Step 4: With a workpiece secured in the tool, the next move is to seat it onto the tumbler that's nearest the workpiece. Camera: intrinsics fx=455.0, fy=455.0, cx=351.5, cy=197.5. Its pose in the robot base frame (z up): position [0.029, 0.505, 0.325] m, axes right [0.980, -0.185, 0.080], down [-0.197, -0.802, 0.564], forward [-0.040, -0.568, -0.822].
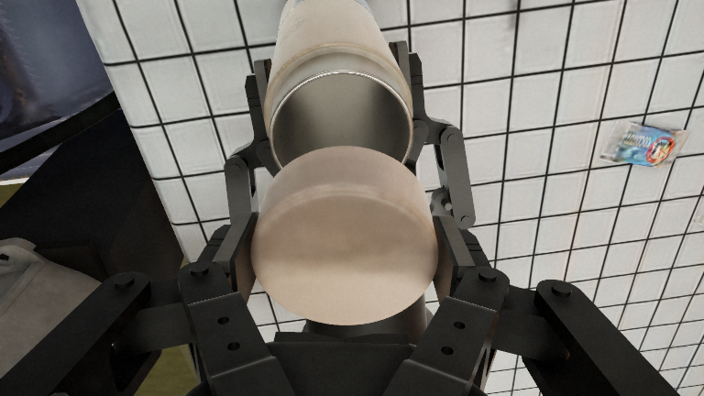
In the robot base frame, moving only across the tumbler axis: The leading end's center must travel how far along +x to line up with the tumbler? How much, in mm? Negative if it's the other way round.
4.5
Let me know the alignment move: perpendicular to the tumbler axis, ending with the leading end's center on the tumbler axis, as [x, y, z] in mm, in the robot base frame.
[4.5, 23.3, 0.0]
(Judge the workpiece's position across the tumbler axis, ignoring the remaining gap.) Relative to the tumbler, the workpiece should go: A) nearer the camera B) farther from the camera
A
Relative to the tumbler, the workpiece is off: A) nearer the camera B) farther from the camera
B
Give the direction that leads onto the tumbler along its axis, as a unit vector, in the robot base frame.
[0.00, 0.00, -1.00]
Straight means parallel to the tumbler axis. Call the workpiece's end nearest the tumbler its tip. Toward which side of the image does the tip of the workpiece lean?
Right
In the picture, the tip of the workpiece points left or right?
right
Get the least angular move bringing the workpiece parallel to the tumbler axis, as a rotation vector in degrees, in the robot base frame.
[1, 5, 0]
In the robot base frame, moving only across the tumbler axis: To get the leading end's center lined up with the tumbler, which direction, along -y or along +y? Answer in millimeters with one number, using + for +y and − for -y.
23.3
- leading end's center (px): (345, 218)
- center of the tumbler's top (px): (342, 140)
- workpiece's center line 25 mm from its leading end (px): (344, 263)
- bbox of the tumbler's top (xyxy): [269, 68, 414, 200]
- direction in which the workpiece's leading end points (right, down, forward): [0.01, -0.57, 0.82]
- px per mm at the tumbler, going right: 2.6
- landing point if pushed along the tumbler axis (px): (342, 191)
